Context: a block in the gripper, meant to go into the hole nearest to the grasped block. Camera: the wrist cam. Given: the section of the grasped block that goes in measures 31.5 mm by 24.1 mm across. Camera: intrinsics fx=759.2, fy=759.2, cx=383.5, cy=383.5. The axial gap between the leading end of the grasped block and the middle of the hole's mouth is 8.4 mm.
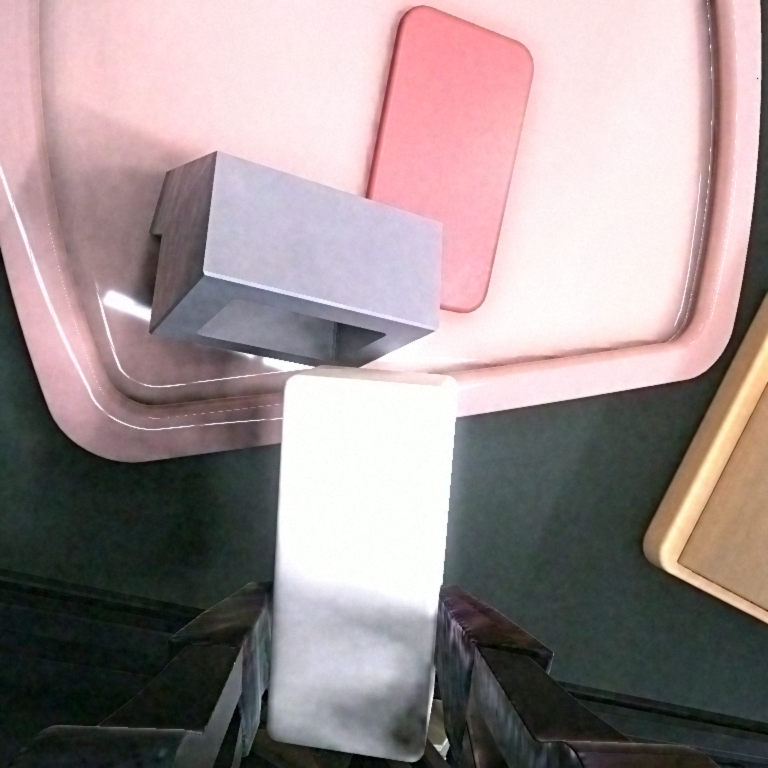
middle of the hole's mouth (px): [289, 334]
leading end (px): [376, 374]
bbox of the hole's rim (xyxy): [194, 298, 389, 362]
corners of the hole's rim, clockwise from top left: [194, 334], [233, 298], [389, 334], [334, 362]
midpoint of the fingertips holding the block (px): [355, 608]
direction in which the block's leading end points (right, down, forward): [0.07, -0.99, -0.12]
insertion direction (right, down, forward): [0.05, -0.96, 0.26]
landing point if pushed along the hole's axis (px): [378, 334]

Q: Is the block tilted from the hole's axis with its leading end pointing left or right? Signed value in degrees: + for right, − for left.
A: -1

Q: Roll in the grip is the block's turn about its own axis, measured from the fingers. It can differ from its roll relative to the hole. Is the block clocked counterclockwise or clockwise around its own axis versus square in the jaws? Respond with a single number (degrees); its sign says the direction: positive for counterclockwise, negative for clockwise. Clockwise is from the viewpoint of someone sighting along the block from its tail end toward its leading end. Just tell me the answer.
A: 13

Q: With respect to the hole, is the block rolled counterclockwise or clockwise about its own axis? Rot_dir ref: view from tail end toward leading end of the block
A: counterclockwise

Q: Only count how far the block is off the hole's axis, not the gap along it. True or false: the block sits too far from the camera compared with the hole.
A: False

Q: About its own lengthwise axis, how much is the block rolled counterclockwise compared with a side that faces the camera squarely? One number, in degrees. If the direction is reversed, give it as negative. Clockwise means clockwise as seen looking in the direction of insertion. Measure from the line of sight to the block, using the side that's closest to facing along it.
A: 9

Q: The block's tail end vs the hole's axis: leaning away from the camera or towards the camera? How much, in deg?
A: away, 22°

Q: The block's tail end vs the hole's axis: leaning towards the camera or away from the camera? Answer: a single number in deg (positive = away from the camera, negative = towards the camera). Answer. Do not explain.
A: 22
